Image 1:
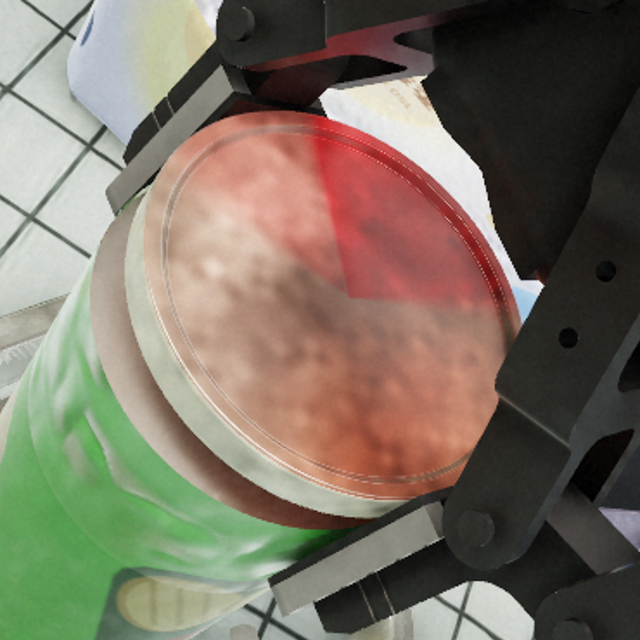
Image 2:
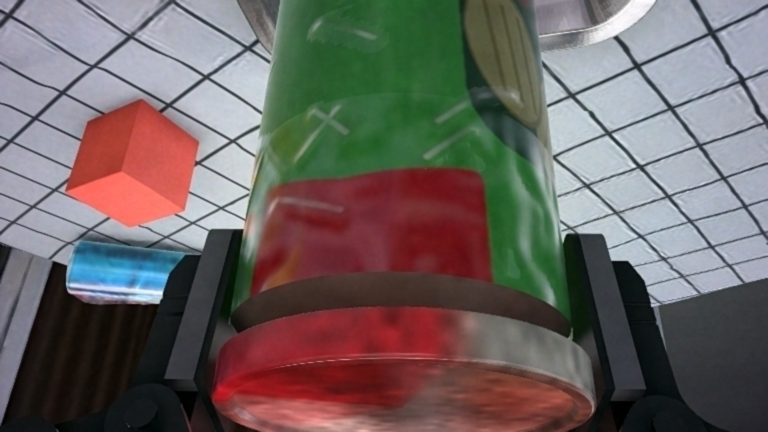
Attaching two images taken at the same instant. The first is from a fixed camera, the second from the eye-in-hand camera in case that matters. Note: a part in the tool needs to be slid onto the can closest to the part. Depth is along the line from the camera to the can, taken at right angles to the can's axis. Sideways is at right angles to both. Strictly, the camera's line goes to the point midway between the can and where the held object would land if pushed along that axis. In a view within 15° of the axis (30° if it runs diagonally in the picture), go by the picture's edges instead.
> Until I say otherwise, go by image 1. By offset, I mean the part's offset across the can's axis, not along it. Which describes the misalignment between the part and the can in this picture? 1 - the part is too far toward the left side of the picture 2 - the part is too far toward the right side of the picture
2
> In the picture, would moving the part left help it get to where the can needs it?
Yes
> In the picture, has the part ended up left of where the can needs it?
No
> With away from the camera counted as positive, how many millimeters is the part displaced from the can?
2.8 mm
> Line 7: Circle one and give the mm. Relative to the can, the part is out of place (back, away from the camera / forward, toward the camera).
Back, away from the camera, 2.8 mm
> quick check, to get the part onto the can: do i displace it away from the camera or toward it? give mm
toward the camera, 2.8 mm
